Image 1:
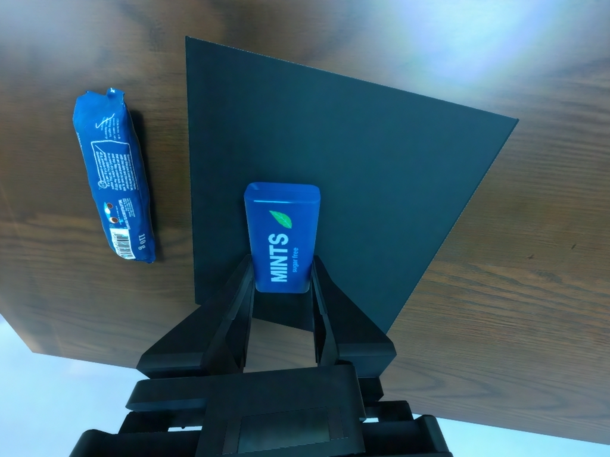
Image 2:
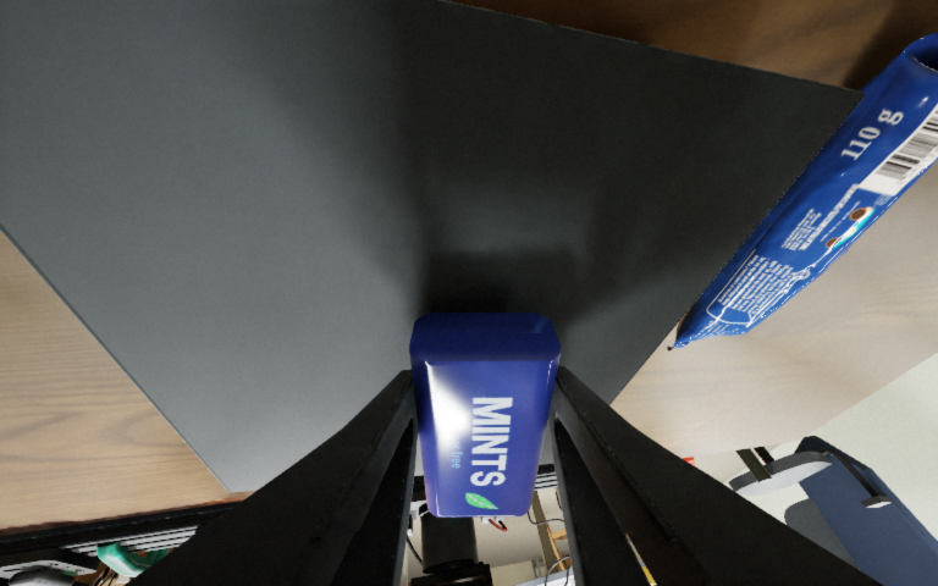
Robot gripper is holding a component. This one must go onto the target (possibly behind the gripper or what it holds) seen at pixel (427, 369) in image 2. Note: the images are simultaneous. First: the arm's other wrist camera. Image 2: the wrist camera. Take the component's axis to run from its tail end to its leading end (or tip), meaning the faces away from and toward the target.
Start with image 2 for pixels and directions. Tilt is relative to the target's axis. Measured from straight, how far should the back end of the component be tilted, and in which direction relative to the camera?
12°, away from the camera
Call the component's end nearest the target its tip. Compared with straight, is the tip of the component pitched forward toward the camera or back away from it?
The tip is pitched back away from the camera.
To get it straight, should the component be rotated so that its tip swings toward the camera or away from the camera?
Toward the camera
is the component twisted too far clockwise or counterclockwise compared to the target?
counterclockwise
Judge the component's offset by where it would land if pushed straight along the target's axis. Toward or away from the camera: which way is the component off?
Away from the camera
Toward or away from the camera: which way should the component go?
Toward the camera
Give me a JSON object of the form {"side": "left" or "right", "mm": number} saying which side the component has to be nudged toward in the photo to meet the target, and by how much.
{"side": "left", "mm": 17.3}
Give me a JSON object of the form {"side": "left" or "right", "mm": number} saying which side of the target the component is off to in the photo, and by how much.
{"side": "right", "mm": 17.3}
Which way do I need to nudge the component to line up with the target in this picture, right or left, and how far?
Left, 17.3 mm
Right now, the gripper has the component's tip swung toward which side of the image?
Right
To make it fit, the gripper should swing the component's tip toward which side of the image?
Left
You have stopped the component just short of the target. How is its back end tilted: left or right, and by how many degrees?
Left, 7°
